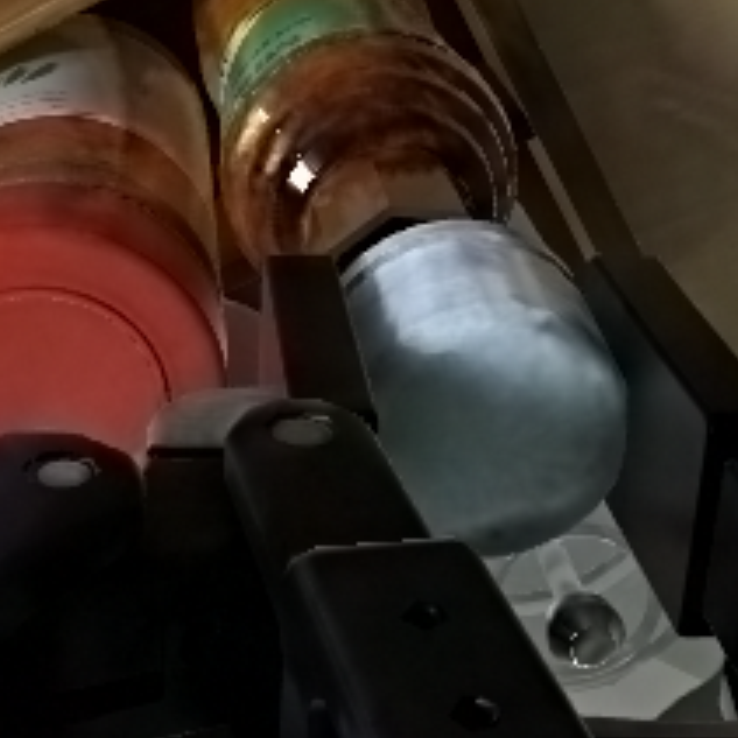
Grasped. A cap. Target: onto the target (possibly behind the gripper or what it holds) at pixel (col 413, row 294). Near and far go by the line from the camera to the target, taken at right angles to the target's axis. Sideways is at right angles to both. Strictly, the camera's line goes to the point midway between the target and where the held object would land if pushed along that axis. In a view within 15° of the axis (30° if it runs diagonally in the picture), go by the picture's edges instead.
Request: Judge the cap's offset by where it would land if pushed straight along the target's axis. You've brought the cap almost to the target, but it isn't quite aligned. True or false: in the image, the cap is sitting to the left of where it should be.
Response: False
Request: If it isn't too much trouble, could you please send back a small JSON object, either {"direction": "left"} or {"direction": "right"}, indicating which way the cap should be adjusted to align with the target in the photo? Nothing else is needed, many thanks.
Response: {"direction": "left"}
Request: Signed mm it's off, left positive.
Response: -1.7 mm
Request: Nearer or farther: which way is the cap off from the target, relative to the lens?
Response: Nearer
